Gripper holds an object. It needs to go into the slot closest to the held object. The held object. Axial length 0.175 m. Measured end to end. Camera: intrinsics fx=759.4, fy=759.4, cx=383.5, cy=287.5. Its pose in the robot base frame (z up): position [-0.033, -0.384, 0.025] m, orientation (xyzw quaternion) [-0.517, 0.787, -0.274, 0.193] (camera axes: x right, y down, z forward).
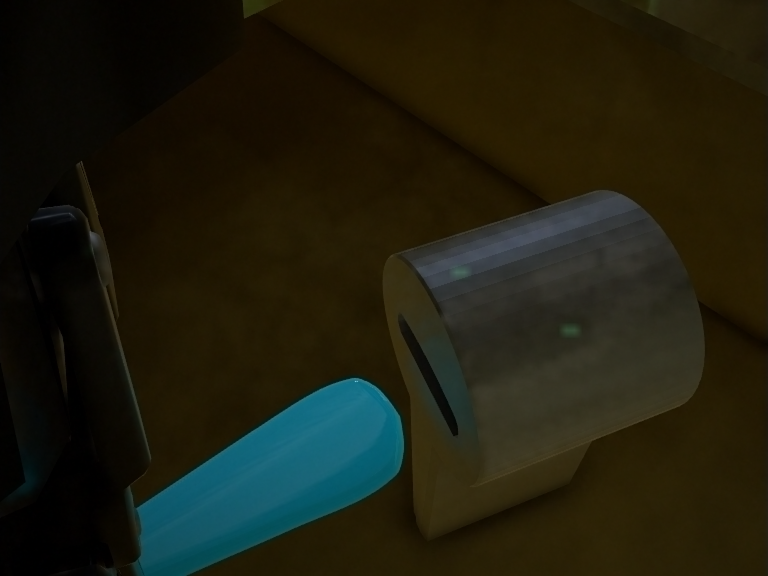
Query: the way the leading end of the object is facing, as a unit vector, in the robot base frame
[-0.02, -0.95, 0.31]
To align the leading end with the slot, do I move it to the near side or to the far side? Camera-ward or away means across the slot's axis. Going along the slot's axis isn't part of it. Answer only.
Near side
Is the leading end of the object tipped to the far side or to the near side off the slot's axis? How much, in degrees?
Near side, 16.1°
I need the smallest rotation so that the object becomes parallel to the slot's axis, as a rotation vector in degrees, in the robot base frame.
[18, 0, 0]
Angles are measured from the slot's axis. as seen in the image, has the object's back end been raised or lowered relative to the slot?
it's been lowered.
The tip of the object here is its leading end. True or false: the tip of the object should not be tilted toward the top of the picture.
True
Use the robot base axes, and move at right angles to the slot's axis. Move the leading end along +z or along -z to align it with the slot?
+z
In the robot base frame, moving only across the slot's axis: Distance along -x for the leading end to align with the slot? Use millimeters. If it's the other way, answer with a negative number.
2.0
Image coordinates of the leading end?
(395, 411)
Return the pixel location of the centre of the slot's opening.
(426, 370)
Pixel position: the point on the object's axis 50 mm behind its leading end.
(186, 523)
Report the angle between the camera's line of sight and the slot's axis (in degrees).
76.3°
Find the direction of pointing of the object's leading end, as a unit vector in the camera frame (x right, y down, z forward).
[0.88, -0.48, -0.04]
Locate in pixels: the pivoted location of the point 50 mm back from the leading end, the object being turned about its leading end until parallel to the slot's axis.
(156, 498)
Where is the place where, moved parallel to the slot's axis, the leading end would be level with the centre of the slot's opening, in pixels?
(421, 402)
